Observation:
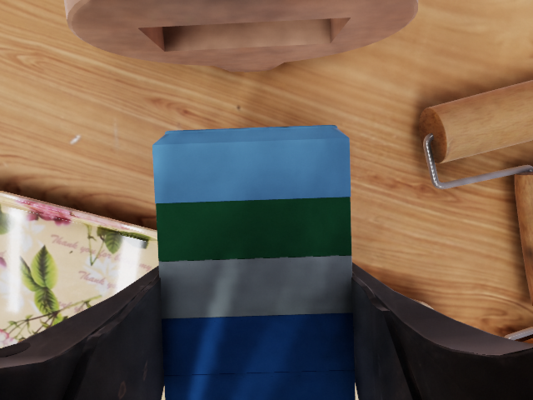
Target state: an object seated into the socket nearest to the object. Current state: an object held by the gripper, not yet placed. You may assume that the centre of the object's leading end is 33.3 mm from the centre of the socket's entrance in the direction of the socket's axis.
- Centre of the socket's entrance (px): [246, 36]
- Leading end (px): [252, 132]
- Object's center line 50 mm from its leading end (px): [257, 268]
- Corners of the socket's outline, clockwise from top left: [137, 27], [350, 17], [330, 43], [164, 51]
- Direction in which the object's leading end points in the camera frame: [-0.03, -1.00, -0.04]
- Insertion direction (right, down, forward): [-0.05, -0.98, -0.18]
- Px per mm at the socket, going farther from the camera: 0.7
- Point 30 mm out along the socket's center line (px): [251, 123]
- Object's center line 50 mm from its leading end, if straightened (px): [259, 262]
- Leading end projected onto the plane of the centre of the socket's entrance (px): [246, 36]
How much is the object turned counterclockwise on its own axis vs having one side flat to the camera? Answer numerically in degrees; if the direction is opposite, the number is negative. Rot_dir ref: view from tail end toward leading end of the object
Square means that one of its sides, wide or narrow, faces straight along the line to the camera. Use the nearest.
2
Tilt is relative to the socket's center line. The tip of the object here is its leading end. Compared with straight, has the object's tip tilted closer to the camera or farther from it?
Farther from the camera.
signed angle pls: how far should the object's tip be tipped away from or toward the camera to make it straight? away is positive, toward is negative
-8°
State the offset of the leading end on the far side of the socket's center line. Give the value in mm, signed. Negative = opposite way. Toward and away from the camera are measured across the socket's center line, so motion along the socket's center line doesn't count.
0.1
